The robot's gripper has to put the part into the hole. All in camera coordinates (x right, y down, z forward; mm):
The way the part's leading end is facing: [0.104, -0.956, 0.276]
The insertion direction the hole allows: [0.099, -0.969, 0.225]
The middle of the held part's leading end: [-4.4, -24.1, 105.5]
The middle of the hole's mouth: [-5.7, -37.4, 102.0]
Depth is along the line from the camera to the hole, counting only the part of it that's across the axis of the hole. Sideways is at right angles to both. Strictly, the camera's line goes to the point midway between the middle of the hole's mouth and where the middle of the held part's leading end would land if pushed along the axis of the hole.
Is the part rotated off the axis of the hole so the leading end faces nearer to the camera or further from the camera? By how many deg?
further, 3°
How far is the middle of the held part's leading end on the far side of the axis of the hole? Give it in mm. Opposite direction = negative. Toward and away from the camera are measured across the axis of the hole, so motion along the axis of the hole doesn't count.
6.1
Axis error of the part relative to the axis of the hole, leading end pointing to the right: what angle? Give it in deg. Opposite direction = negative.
1
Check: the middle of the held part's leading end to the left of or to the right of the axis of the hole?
right
